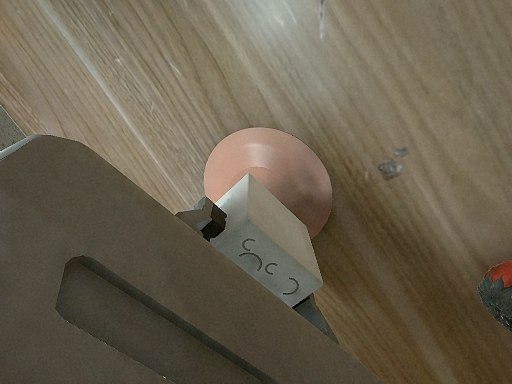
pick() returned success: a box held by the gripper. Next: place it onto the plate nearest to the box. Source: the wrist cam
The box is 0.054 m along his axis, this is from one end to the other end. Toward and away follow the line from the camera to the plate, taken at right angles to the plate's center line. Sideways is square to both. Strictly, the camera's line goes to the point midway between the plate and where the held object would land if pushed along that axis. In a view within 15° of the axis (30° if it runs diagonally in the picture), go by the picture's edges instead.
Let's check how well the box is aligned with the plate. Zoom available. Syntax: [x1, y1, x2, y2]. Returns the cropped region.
[140, 40, 350, 250]
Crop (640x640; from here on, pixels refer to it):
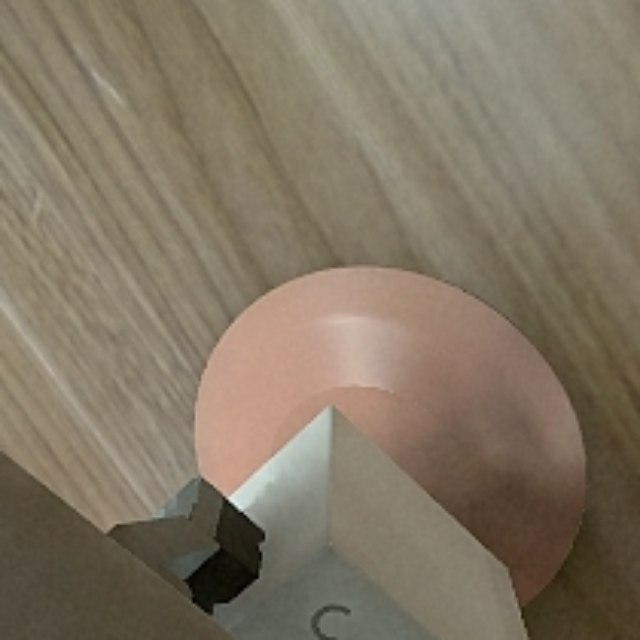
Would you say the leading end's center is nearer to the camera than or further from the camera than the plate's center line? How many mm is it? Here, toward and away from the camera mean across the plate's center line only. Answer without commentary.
1.2 mm further
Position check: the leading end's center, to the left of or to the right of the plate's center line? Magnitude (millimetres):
3.6 mm right
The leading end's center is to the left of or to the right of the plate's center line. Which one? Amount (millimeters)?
3.6 mm right
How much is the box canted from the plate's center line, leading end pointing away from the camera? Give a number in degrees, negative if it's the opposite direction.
10
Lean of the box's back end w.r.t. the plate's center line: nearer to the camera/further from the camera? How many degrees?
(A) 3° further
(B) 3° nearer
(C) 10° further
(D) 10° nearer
D
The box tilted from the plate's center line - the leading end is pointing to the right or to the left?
Left
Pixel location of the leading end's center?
(330, 567)
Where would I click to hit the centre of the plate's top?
(366, 485)
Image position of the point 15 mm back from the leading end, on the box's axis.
(330, 608)
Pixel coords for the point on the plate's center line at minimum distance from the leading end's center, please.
(318, 553)
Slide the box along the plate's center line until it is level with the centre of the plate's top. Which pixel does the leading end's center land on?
(376, 497)
